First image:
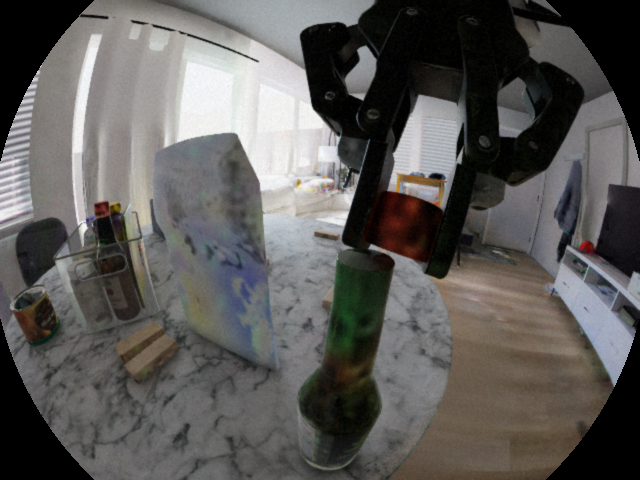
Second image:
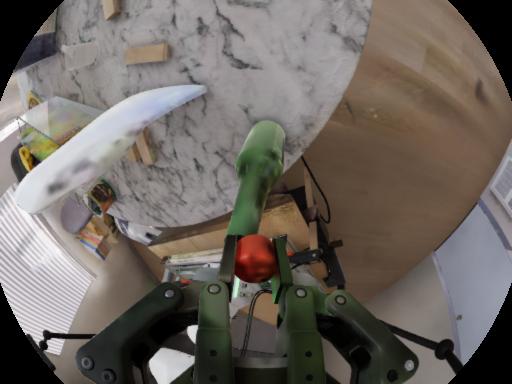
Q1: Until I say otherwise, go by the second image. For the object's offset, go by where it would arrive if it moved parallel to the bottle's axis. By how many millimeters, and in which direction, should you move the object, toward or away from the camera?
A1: 4 mm away from the camera
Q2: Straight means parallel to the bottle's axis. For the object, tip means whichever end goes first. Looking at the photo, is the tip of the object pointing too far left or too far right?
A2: It's pointing too far left.
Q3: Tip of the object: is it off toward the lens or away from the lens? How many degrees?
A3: Away from the lens, 16°
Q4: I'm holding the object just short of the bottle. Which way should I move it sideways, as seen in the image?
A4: Left.
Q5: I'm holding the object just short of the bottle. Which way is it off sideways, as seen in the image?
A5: Right.
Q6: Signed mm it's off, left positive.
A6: -10 mm
